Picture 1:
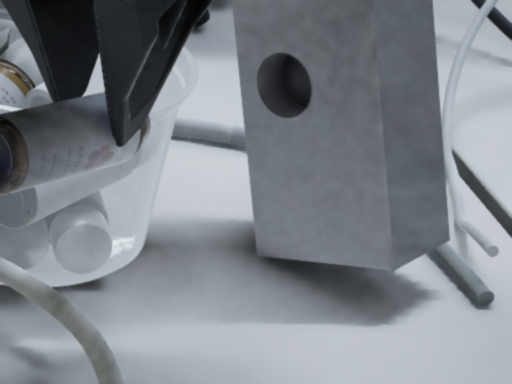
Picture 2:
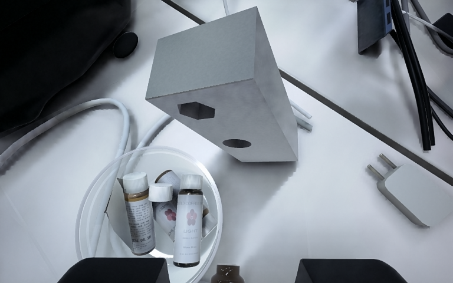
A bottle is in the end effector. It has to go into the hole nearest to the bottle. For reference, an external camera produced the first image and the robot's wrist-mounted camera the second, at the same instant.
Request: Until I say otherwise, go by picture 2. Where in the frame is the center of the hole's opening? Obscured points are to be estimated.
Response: (236, 143)
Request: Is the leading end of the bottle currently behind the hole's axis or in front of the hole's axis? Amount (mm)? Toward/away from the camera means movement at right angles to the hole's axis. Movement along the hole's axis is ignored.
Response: 6.2 mm in front
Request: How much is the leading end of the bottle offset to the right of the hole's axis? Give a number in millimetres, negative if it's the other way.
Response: -0.6
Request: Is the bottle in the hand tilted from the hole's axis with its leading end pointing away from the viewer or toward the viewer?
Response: Away
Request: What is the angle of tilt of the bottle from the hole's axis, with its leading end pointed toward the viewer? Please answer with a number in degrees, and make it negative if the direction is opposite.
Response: -5
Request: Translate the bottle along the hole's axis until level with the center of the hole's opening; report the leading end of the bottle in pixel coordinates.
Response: (236, 141)
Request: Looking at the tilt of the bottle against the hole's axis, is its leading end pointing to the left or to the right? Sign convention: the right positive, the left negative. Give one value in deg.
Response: -1
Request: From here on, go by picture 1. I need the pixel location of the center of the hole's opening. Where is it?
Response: (283, 85)
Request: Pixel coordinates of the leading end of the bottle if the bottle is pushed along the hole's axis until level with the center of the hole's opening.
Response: (286, 69)
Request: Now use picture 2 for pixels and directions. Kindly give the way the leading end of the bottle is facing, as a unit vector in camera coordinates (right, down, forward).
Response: [0.06, -0.92, 0.39]
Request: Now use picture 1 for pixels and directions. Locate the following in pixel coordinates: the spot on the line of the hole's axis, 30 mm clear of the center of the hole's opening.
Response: (235, 102)
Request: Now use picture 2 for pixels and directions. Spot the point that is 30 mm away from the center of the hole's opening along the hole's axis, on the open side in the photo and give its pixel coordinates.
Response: (234, 179)
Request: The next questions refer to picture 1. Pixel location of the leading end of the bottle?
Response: (131, 123)
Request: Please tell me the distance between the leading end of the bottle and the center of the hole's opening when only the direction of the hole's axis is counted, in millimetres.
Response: 89.9
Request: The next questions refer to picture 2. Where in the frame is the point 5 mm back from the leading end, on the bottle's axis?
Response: (227, 273)
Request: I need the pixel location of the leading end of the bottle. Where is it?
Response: (228, 265)
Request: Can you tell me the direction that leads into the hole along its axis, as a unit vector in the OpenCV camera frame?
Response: [0.08, -0.95, 0.31]
